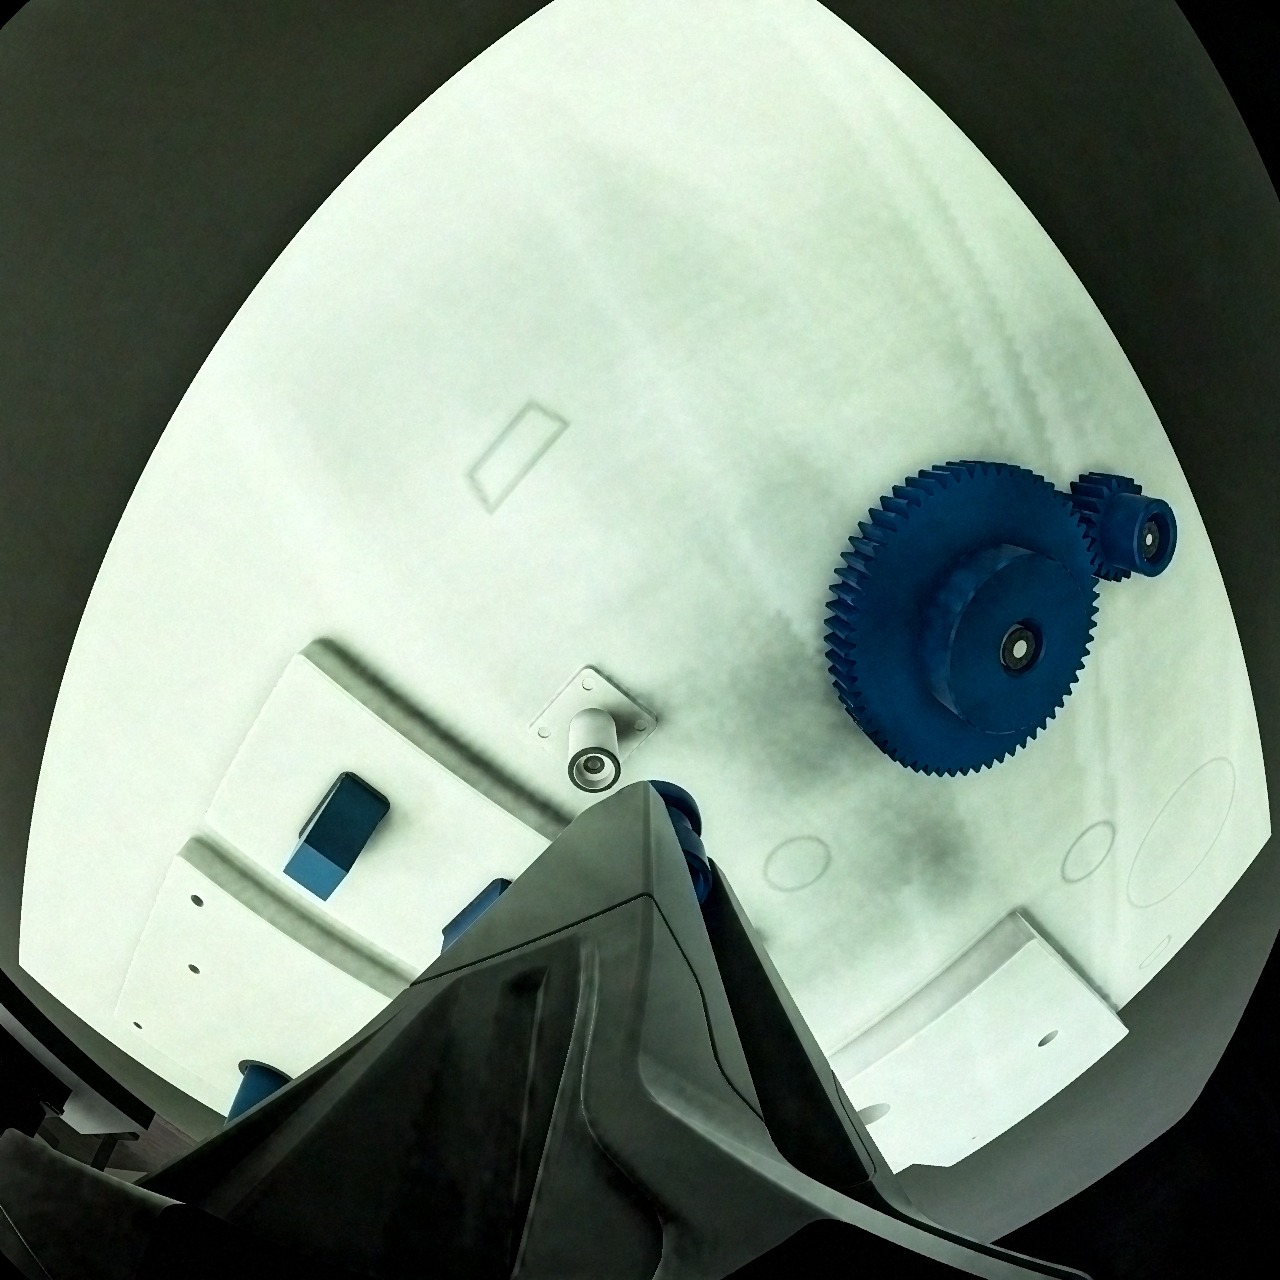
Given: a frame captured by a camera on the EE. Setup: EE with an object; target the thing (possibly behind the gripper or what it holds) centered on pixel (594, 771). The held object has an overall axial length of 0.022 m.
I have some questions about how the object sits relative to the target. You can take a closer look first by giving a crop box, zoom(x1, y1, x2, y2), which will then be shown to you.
zoom(560, 690, 780, 910)
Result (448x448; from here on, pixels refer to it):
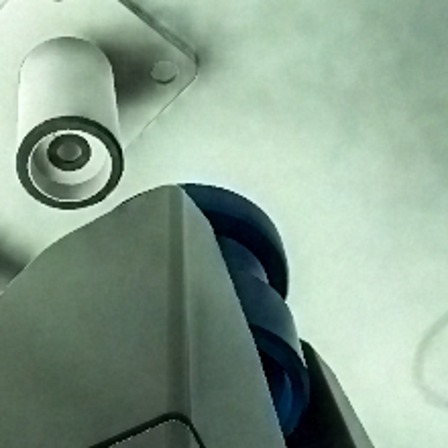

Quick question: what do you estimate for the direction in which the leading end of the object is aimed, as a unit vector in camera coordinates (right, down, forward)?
[-0.07, -0.32, 0.94]

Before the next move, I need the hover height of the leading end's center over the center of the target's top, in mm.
9.5 mm

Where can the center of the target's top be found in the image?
[69, 166]

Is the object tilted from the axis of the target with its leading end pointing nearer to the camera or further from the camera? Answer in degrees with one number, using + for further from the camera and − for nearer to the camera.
-1

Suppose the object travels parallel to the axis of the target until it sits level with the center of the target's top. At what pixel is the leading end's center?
[170, 196]

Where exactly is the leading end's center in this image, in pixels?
[183, 264]

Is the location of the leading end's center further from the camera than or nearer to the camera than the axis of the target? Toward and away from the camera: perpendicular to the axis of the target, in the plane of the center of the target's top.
further

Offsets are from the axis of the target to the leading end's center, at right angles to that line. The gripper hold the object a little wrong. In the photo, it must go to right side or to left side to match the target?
Left side

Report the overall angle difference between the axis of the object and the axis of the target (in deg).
2°
